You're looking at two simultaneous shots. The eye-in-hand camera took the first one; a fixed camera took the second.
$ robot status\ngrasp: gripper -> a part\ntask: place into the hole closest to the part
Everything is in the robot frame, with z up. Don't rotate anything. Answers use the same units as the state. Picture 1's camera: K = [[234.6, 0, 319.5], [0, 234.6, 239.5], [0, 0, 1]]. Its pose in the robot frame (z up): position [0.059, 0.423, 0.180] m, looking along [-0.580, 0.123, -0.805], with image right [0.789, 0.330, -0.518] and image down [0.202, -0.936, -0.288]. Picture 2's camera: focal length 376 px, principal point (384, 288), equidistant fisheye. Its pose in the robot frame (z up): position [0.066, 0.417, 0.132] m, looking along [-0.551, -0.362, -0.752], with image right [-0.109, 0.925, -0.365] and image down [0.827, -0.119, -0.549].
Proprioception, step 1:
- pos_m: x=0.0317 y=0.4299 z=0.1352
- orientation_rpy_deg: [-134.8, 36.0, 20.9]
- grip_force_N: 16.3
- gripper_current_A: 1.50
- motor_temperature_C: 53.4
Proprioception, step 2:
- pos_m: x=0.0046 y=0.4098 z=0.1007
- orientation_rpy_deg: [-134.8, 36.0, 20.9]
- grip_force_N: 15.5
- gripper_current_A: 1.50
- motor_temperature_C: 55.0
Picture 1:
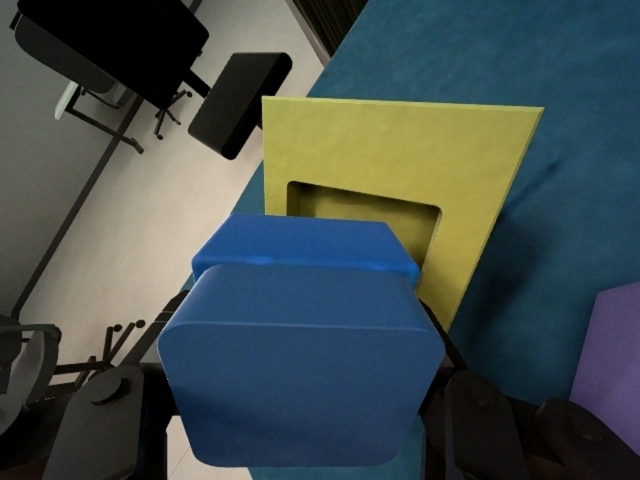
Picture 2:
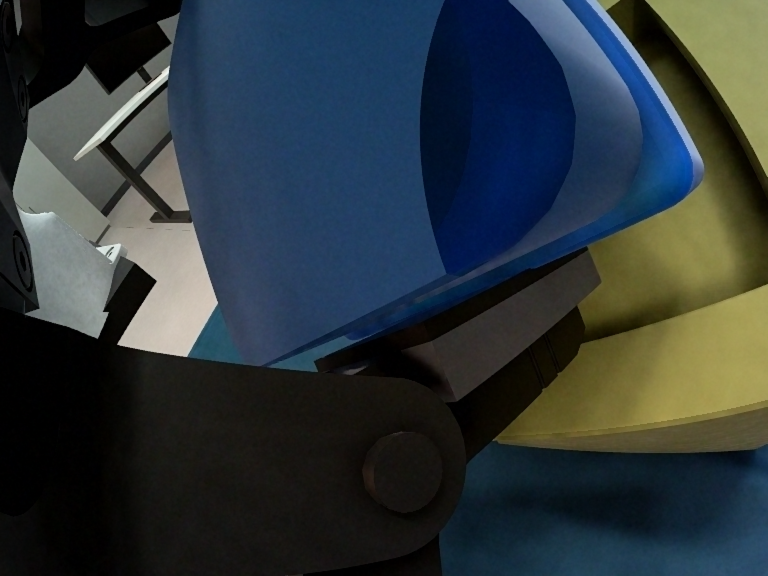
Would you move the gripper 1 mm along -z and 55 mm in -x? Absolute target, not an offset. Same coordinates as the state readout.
x=-0.0504 y=0.4098 z=0.0997
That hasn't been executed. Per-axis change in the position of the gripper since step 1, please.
x=-0.0271 y=-0.0201 z=-0.0345
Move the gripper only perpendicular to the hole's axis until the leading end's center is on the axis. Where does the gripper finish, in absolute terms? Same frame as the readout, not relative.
x=0.0184 y=0.4167 z=0.1016
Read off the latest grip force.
15.5 N
